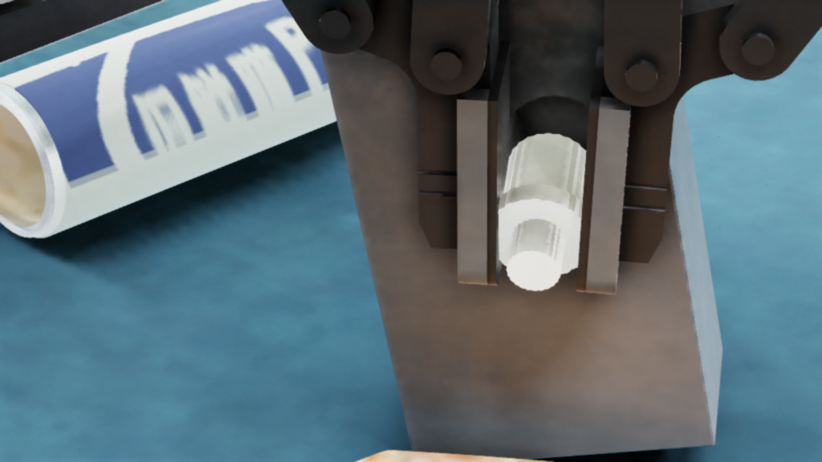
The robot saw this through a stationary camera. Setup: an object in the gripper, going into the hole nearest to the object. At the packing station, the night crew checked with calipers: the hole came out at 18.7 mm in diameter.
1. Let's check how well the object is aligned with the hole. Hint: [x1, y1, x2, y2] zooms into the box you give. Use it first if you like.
[440, 60, 710, 330]
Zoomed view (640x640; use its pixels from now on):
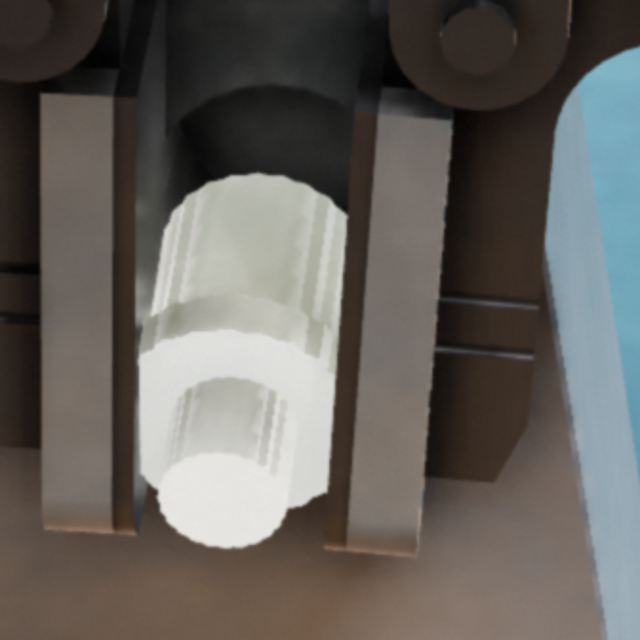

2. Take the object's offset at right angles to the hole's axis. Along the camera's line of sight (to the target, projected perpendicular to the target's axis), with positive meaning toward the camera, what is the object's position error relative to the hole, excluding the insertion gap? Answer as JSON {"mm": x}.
{"mm": -2}

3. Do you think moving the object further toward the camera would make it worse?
No

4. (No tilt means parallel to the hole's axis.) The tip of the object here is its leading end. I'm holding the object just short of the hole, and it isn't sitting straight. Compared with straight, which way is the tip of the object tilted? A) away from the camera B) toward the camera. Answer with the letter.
B

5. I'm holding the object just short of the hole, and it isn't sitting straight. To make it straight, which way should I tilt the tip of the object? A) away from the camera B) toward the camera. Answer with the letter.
A

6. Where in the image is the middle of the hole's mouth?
[276, 199]

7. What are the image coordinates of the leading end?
[263, 245]

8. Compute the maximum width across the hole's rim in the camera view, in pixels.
255

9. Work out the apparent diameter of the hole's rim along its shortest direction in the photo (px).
226

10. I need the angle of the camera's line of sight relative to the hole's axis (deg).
27

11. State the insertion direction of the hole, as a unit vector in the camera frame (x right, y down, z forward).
[0.16, -0.47, 0.87]

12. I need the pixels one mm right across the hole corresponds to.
13.5

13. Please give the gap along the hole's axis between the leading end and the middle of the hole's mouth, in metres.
0.004

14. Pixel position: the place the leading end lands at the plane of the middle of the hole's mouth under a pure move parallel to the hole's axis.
[268, 223]

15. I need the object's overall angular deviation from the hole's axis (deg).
13
